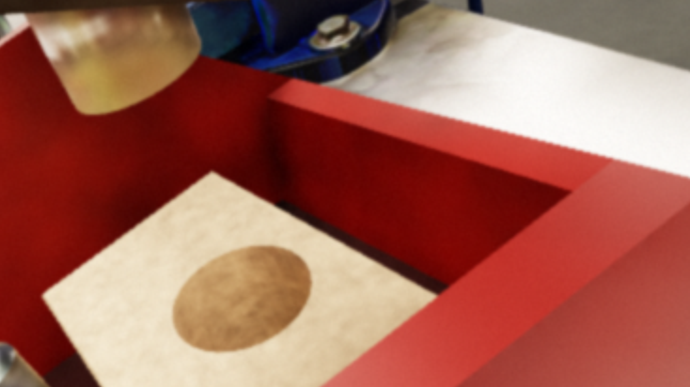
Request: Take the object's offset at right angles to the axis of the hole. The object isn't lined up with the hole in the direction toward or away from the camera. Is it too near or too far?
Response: Too far
